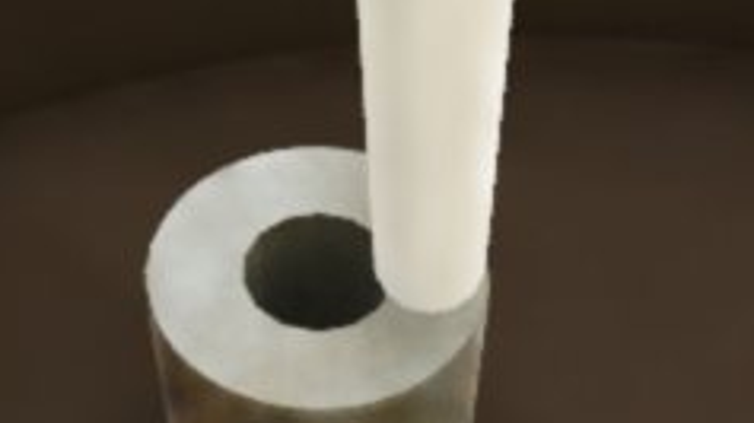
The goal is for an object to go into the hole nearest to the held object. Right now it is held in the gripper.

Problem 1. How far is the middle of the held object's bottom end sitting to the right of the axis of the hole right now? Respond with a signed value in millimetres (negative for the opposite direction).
8
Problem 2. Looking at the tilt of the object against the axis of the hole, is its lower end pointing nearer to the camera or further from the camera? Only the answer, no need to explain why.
Further
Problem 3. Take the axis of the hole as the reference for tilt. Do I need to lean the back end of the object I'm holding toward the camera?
No.
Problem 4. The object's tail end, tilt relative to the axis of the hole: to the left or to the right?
Left
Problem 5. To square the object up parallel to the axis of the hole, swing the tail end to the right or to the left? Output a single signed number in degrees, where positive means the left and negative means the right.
-2
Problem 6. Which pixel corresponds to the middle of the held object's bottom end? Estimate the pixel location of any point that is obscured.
(429, 261)
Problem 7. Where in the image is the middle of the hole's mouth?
(318, 270)
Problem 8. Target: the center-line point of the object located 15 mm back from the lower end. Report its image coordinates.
(431, 155)
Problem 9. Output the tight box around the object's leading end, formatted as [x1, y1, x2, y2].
[374, 211, 484, 311]
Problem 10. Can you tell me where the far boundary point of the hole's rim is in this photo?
(321, 213)
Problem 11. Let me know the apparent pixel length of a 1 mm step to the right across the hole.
13.7
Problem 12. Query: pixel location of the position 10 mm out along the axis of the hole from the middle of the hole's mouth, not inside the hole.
(316, 174)
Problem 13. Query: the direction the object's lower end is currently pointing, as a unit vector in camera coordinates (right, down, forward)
[-0.04, 0.26, 0.96]
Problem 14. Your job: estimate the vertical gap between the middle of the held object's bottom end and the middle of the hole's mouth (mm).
3
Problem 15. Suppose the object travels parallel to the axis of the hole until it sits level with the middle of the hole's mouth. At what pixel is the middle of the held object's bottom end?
(427, 290)
